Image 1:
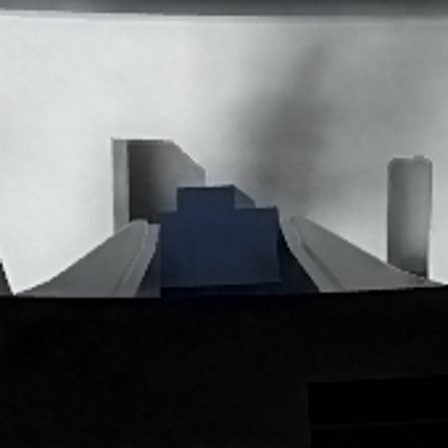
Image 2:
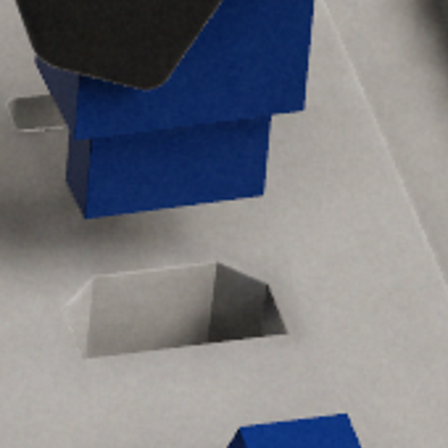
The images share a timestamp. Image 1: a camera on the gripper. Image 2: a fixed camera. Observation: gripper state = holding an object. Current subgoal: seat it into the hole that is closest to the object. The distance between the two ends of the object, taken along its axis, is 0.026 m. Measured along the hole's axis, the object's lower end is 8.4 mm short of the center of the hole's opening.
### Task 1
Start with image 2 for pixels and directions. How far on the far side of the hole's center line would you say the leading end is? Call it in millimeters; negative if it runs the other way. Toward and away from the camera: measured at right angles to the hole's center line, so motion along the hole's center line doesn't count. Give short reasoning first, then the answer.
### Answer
Image 2: leading end at (161, 181), hole at (170, 306)
Image 1: leading end at (218, 253), hole at (159, 215)
Let g be the gap along the axis, d the offset away from image 2's camera, and s the offset to the right in image 2
s ≈ -2.0 mm
In image 2 it looks 10.8 mm out along the axis: 0.74 g + 0.67 d = 10.8
In image 1 it looks 7.0 mm across the axis (right is positive): 1.0 d - 0.09 s = 7.0
Solving: g = 8.4 mm, d = 6.8 mm
Answer: 6.8
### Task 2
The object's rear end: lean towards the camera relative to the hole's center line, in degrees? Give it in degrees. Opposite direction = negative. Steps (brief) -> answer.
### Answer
If it were straight, the object would be seen about 48° from end-on
It's seen about 54° from end-on
Its rear end leans 54 - 48 = 6° farther from the camera, so its leading end points closer to the camera
Answer: -6
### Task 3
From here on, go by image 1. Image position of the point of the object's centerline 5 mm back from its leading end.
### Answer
(219, 275)
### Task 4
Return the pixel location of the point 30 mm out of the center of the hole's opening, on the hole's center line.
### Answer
(122, 346)
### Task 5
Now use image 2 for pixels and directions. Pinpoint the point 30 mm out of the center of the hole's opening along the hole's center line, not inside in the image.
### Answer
(199, 49)
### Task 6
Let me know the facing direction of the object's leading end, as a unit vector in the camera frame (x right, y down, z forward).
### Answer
[-0.07, 0.80, 0.59]
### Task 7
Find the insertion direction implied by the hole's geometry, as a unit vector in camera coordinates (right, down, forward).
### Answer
[-0.08, 0.74, 0.67]
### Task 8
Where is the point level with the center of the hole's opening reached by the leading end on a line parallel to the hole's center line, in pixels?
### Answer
(153, 252)
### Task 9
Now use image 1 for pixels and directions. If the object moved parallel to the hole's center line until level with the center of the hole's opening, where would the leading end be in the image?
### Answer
(225, 220)
